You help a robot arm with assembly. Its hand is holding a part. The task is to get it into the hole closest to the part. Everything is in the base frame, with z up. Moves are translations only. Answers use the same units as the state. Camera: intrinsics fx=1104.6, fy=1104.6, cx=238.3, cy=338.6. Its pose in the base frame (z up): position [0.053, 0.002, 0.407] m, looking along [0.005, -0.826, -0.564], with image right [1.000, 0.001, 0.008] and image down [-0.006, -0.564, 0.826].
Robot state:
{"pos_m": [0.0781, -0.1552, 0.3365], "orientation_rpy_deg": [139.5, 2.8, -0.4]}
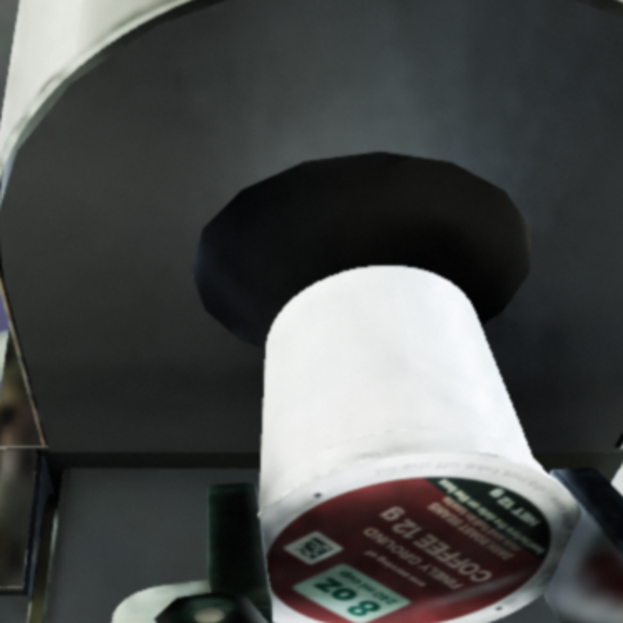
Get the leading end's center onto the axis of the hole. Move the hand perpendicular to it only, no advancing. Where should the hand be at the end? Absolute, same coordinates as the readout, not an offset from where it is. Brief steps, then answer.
Now at [0.0781, -0.1552, 0.3365]
Move by [-0.0025, 0.0126, 0.0000]
x: 0.0781 - 0.0025 = 0.0756
y: -0.1552 + 0.0126 = -0.1426
z: 0.3365 + 0.0000 = 0.3365
Final answer: [0.0756, -0.1426, 0.3365]
